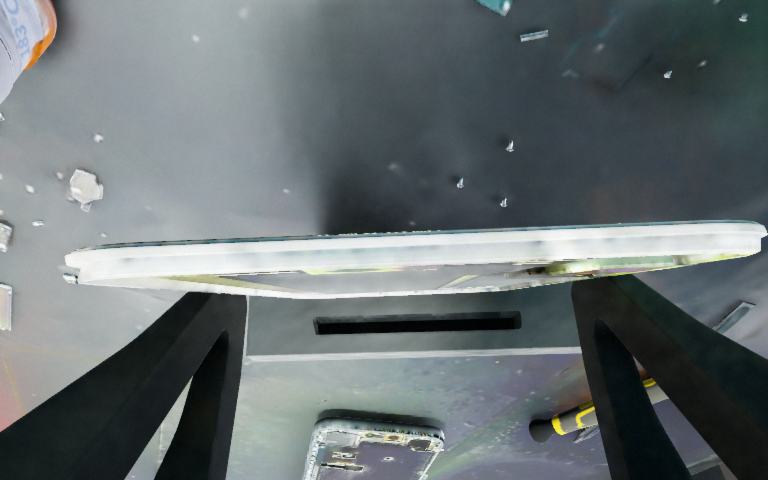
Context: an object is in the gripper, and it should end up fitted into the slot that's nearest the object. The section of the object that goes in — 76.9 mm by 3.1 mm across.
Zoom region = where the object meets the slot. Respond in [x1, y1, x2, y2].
[180, 0, 630, 450]
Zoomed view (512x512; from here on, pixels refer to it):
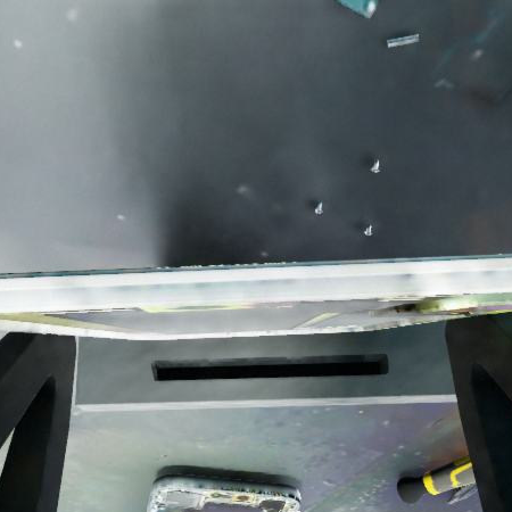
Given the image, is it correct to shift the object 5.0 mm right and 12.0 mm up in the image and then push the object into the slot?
Not yet. That move goes the wrong way. Tilt the object's rear end 12° up in the image, pivoting on its leading end. Shift the object 5.0 mm right and 12.0 mm down in the image. Then guide it straight in.
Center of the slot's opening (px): (269, 367)
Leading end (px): (254, 331)
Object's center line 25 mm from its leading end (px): (256, 329)
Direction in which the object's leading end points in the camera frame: [0.01, 0.12, 0.99]
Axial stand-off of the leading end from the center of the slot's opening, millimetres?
Can't tell exactly from nearly end-on: roughly 0 to 20 mm. A side view would help.
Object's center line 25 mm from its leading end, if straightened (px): (255, 311)
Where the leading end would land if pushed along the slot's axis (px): (254, 333)
